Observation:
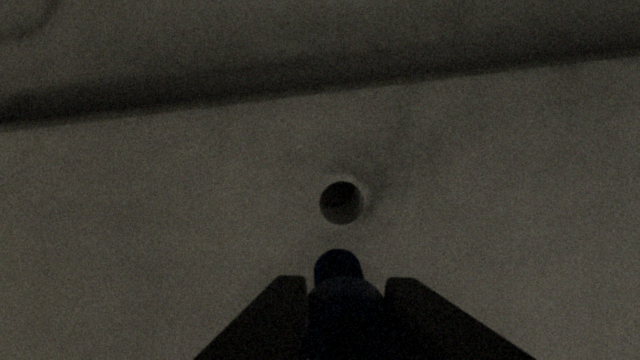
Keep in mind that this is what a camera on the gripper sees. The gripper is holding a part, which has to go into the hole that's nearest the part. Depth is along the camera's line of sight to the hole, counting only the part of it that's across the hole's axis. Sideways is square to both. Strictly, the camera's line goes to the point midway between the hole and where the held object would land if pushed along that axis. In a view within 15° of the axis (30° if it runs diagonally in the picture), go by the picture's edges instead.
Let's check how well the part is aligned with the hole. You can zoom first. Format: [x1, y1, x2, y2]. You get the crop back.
[230, 110, 480, 360]
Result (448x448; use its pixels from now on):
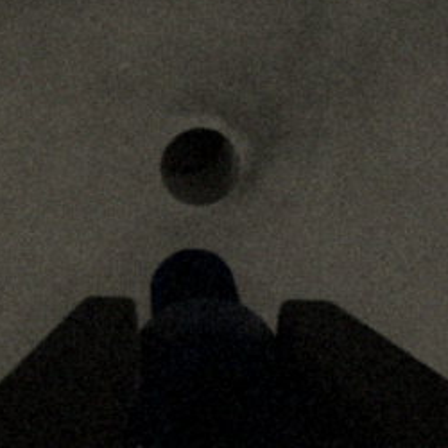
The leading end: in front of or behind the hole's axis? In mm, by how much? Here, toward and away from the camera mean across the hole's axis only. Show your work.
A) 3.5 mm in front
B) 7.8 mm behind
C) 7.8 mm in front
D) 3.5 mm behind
Leading end at (192, 287), hole at (200, 167)
Gap along the axis ≈ 25.6 mm
Pushed straight in, it lands at (167, 211)
Its miss has a component of 29.7 px away from the viewer
Scale that way ≈ 8.39 px/mm
Offset = 29.7 / 8.39 = 3.5 mm
Answer: D
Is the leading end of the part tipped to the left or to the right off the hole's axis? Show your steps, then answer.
Leading end at (192, 287)
20 mm back along its center line: (204, 368)
If it were straight, that would be at (218, 370)
The difference has a component of 12.3 px to the left
At about 12.2 px/mm, that's 12.3 / 12.2 = 1.0 mm
Its back end leans asin(1.0 / 20) = 3° that way, so its leading end points to the right
Answer: right
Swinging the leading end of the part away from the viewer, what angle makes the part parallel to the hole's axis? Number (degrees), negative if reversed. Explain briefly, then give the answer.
Leading end at (192, 287)
20 mm back along its center line: (204, 368)
If it were straight, that would be at (218, 370)
The difference has a component of 7.0 px toward the viewer
At about 11.31 px/mm, that's 7.0 / 11.31 = 0.6 mm
Its back end leans asin(0.6 / 20) = 2° that way, so its leading end points away from the viewer
Answer: -2
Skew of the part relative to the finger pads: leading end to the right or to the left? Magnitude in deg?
1 deg right
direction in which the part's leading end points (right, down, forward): [-0.03, -0.21, 0.98]
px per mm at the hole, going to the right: 8.8
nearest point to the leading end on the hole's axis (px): (231, 235)
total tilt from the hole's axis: 3 deg
